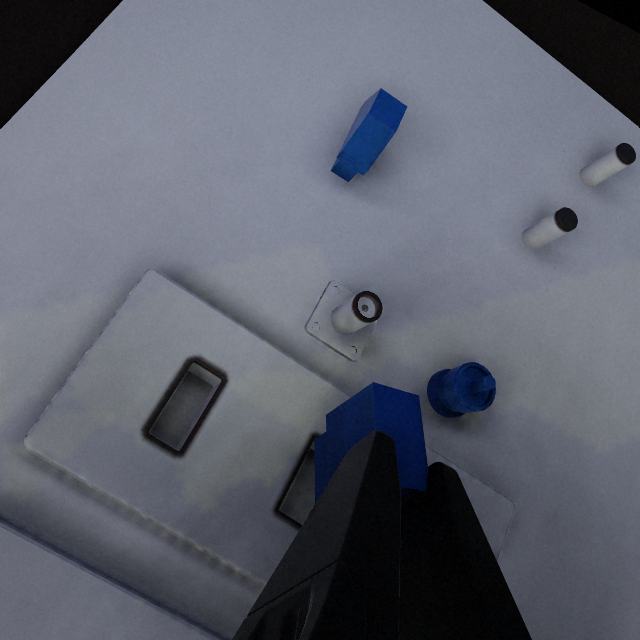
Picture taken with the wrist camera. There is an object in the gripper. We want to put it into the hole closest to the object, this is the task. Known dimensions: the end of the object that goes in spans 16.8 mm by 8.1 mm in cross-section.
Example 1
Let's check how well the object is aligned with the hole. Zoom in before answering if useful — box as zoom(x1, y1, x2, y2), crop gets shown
zoom(230, 360, 450, 580)
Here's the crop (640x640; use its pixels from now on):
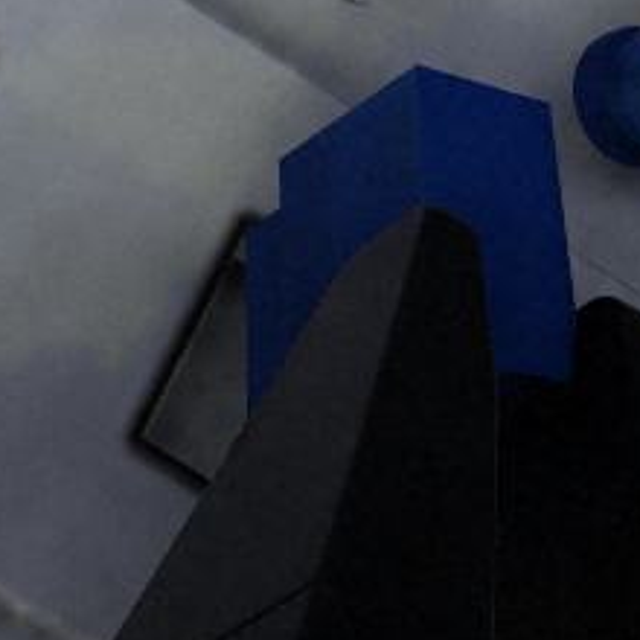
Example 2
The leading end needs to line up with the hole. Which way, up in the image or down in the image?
Down
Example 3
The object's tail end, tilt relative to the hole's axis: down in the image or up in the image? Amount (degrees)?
Up, 14°
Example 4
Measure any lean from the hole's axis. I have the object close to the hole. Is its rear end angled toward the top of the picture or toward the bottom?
Top
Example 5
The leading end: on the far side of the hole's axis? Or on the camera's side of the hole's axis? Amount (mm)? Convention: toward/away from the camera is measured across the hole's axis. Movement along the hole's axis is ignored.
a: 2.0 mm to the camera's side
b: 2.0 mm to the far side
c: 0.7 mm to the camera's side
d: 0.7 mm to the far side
a
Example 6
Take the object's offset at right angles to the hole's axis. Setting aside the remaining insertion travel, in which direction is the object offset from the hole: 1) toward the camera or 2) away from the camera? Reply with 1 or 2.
1
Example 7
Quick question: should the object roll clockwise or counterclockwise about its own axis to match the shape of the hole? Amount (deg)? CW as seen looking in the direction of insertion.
Clockwise, 21°
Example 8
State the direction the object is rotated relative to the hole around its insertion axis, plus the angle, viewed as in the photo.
counterclockwise, 21°
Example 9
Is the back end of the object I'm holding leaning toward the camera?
No.
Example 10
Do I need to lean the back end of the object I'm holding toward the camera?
Yes.
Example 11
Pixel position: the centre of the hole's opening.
(251, 363)
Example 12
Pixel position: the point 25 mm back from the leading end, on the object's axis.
(488, 228)
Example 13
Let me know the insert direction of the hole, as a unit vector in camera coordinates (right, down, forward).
[-0.36, 0.26, 0.90]
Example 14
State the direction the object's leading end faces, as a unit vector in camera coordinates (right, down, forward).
[-0.53, 0.48, 0.70]
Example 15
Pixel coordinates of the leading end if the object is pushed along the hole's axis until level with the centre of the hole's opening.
(226, 348)
